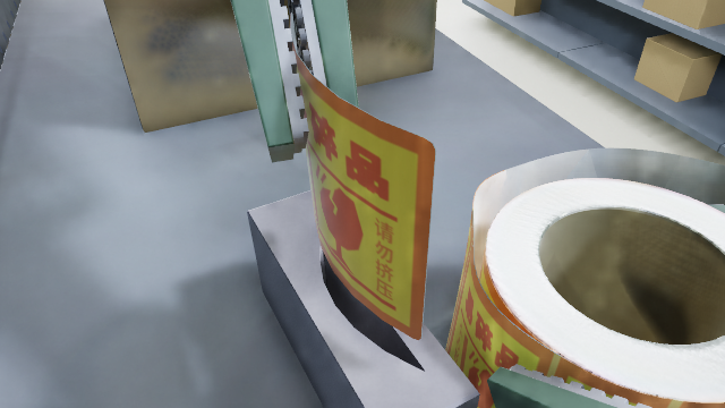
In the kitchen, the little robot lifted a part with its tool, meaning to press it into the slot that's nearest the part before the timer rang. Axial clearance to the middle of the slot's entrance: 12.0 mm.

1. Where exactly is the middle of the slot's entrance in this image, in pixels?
[351, 298]
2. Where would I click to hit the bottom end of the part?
[347, 265]
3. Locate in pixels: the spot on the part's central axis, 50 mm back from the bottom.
[332, 79]
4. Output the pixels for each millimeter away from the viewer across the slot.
3.0
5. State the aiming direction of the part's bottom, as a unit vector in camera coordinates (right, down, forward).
[0.03, 0.72, 0.69]
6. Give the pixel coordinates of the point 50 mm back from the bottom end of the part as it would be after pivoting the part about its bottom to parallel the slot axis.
[337, 67]
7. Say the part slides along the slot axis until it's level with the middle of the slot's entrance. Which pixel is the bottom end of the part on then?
[349, 299]
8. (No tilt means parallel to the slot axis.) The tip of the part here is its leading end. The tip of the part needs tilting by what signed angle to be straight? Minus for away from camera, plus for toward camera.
+5.2°
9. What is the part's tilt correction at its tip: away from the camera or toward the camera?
The tip needs 5.2° toward the camera.
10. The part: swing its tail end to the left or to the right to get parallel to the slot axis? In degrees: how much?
right, 1.0 degrees
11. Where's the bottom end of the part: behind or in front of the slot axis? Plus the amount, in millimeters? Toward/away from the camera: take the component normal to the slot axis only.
in front, 0.6 mm
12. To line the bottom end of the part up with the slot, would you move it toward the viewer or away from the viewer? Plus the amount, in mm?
away, 0.6 mm
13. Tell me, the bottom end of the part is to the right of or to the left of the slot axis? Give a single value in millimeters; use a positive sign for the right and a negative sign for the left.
-0.4
